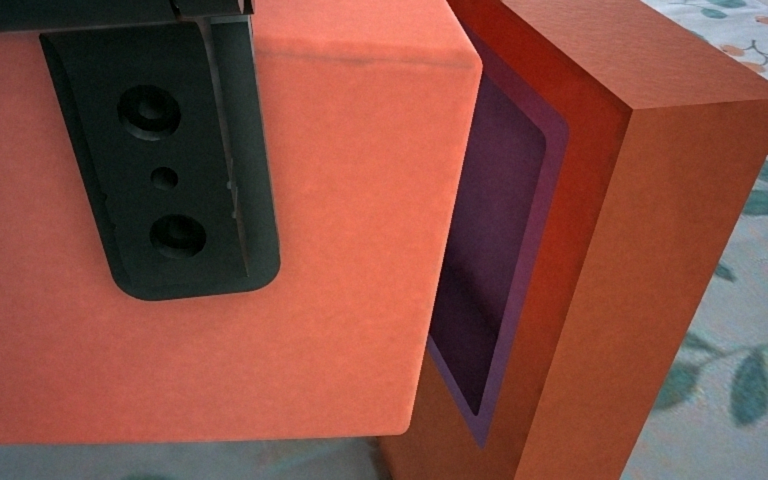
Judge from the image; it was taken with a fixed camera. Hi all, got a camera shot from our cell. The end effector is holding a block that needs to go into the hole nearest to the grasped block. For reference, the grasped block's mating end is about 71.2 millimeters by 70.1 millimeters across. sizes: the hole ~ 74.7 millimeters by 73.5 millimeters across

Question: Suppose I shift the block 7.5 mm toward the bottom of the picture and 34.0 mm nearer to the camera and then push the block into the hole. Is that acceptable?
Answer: Not yet. That move goes the wrong way. Tilt the block's tail end 8° toward the bottom of the picture and 9° nearer to the camera, pivoting on its leading end. Shift the block 7.5 mm toward the bottom of the picture and 34.0 mm further from the camera. Then slide it straight in.
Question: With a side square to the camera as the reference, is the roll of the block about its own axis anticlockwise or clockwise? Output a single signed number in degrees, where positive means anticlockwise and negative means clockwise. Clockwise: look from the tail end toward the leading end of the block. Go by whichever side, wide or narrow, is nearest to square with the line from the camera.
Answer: -29
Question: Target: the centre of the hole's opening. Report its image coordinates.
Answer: [437, 196]
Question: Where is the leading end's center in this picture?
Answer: [407, 163]
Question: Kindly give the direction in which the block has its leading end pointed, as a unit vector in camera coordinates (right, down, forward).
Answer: [0.99, 0.02, 0.17]
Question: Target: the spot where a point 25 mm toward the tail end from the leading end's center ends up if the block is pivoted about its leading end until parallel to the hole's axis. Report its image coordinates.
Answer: [274, 176]
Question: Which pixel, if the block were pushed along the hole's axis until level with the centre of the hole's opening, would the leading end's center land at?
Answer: [501, 154]
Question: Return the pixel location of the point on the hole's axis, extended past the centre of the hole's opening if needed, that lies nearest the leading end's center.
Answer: [358, 205]
